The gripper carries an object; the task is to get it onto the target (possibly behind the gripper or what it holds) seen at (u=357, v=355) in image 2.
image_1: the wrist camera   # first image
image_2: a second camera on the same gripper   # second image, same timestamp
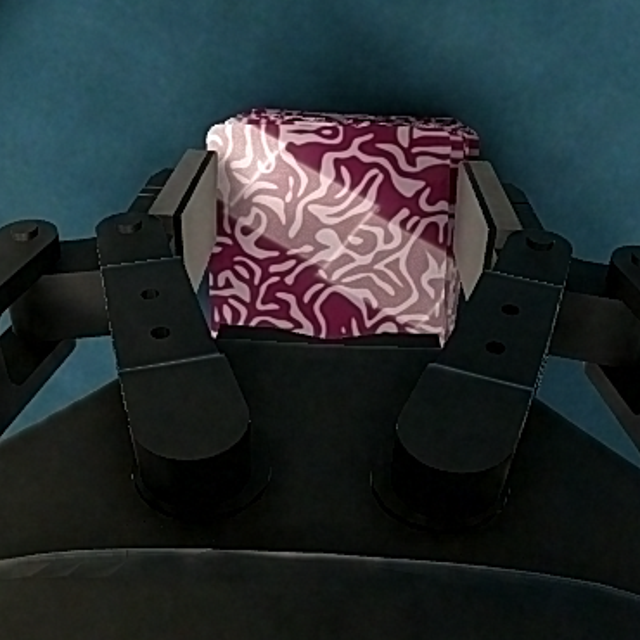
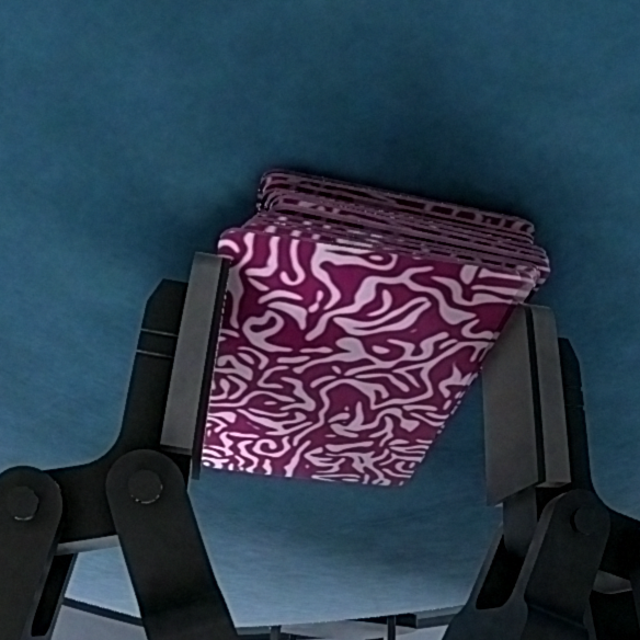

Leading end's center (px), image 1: (337, 296)
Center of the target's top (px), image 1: (348, 288)
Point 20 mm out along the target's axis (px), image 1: (347, 325)
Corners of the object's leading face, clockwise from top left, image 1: (227, 112), (469, 127), (434, 450), (219, 437)
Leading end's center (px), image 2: (345, 376)
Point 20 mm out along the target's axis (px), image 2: (355, 433)
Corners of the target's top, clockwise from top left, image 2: (268, 204), (558, 265), (410, 443), (215, 414)
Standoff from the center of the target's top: 0.0063 m
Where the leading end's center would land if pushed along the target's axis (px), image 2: (346, 352)
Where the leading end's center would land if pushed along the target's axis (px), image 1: (337, 286)

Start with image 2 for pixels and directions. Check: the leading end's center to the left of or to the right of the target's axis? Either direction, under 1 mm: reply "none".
Left

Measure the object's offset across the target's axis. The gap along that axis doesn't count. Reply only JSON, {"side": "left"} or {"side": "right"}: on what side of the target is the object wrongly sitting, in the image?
{"side": "left"}

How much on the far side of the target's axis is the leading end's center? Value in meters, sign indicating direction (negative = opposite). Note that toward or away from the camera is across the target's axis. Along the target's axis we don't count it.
-0.0012

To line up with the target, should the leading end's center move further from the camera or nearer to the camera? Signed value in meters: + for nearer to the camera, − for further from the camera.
-0.0012

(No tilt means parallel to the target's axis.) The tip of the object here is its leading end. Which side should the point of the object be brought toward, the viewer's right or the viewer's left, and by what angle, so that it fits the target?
The viewer's right, 2°

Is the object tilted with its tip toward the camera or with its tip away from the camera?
It's tilted 6° with its tip away from the camera.
